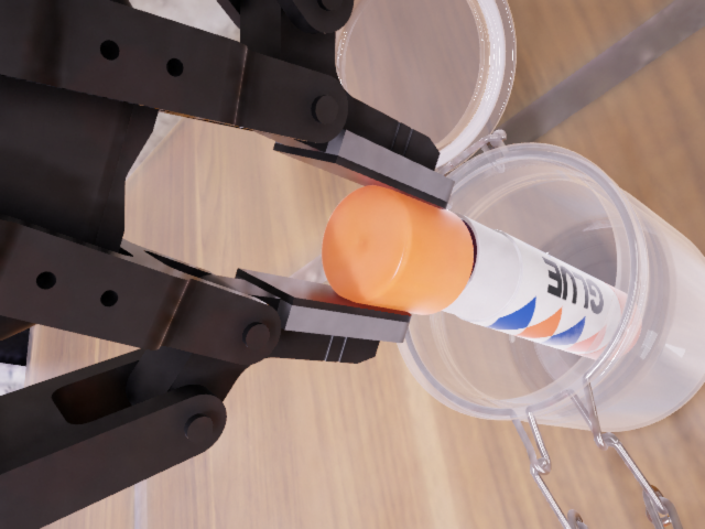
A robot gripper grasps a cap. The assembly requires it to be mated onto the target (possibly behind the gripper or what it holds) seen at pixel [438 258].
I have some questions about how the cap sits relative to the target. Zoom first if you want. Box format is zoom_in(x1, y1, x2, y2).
zoom_in(310, 140, 550, 380)
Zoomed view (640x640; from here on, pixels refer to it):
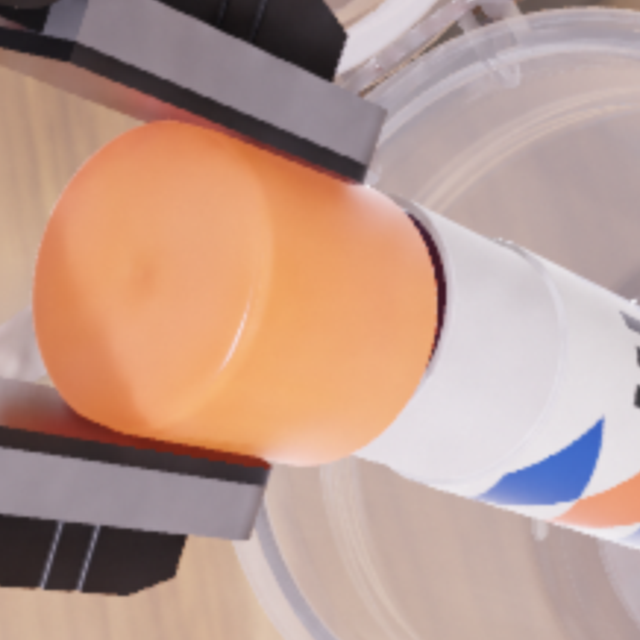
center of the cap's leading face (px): (313, 321)
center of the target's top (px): (343, 315)
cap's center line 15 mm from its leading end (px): (211, 293)
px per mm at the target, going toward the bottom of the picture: 10.5
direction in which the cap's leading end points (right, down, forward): [0.68, 0.16, 0.72]
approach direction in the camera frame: [0.71, 0.24, 0.66]
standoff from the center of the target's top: 4 mm
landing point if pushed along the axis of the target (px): (338, 331)
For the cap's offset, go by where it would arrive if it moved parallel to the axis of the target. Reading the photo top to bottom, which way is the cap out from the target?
Toward the bottom
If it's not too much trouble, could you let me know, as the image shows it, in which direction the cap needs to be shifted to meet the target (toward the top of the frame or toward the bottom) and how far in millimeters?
Toward the top of the frame, 2 mm
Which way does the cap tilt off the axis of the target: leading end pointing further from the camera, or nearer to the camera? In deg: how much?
5° further
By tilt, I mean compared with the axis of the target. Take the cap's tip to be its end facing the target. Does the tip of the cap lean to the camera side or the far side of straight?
It leans to the far side, by 5°.
